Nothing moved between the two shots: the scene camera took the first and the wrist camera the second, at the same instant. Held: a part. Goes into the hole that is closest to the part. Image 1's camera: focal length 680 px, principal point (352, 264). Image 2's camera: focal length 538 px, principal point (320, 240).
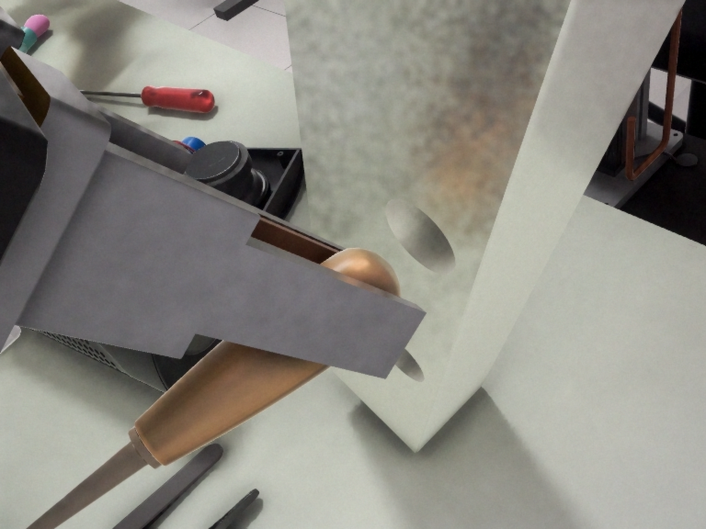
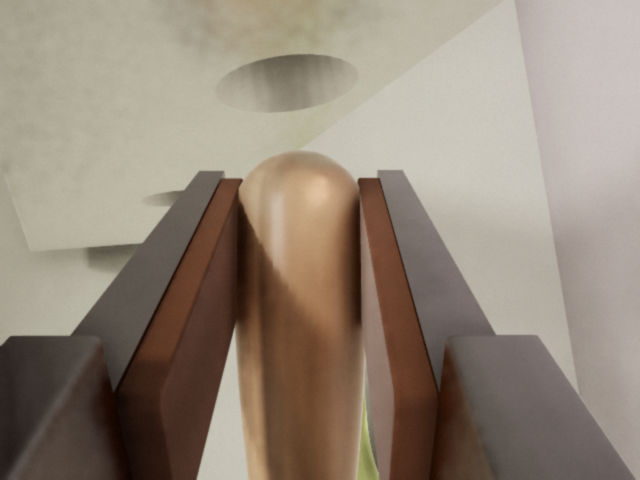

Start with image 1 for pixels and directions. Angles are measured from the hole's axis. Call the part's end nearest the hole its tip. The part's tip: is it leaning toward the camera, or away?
toward
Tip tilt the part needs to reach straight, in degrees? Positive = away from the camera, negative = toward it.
+6°
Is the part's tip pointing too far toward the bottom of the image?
Yes
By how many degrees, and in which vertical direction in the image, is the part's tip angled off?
5° down
